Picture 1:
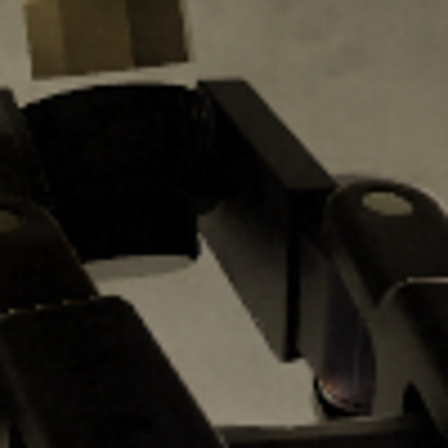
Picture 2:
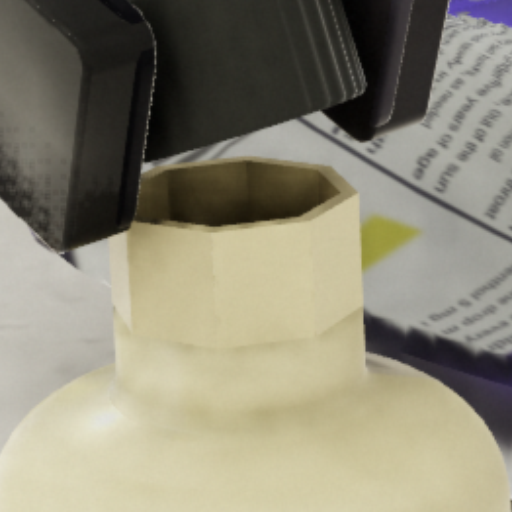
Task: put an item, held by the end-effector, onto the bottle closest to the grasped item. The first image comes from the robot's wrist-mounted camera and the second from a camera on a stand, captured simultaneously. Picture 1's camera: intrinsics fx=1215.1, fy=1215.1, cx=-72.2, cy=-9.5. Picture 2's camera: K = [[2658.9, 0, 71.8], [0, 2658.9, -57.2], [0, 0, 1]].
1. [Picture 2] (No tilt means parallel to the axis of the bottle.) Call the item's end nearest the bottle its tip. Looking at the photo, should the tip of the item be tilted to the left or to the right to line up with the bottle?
To the left.

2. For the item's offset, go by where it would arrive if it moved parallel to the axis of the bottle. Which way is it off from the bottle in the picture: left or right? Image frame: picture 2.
Left

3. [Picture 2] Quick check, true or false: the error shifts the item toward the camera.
True

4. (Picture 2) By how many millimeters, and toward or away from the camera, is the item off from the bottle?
1.5 mm toward the camera.

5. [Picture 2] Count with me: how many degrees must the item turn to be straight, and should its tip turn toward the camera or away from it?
13 degrees, away from the camera.
